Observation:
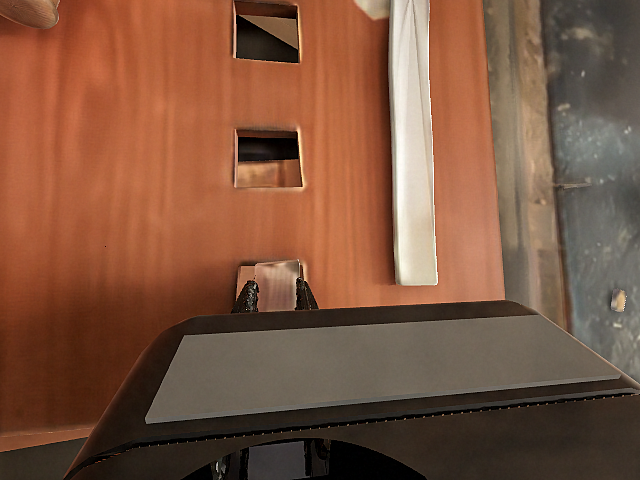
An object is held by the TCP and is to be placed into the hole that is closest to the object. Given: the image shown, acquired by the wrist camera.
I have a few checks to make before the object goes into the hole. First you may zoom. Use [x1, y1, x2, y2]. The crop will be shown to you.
[220, 220, 370, 370]
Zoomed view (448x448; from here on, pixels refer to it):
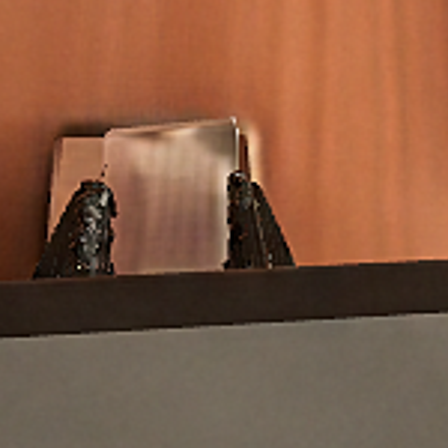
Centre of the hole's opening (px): (150, 224)
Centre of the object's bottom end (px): (170, 218)
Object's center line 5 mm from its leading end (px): (169, 227)
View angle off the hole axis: 7°
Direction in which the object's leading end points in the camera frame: [-0.13, -0.11, 0.99]
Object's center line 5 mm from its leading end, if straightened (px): (170, 221)
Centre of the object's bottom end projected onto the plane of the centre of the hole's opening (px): (170, 215)

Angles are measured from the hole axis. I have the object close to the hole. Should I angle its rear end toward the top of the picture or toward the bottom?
Top

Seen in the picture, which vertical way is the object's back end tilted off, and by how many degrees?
Down, 10°
